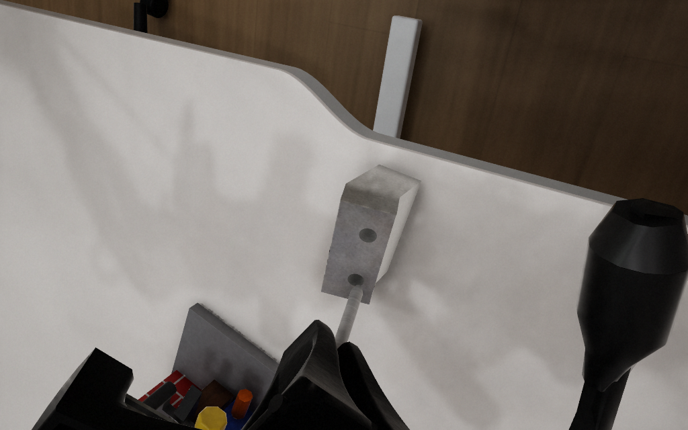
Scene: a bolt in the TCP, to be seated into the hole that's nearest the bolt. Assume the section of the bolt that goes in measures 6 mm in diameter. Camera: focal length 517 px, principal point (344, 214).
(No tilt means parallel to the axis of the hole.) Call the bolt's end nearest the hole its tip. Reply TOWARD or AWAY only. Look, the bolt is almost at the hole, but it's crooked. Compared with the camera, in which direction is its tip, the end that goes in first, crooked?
TOWARD
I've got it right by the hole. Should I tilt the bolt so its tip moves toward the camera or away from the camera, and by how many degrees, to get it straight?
Tip away from the camera, 7.8°
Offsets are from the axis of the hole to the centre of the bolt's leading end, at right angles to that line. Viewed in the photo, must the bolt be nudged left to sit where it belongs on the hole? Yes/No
Yes
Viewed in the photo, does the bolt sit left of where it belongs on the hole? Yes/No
No
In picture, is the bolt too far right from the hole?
Yes
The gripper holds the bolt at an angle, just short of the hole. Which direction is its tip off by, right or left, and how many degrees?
Right, 4.1 degrees
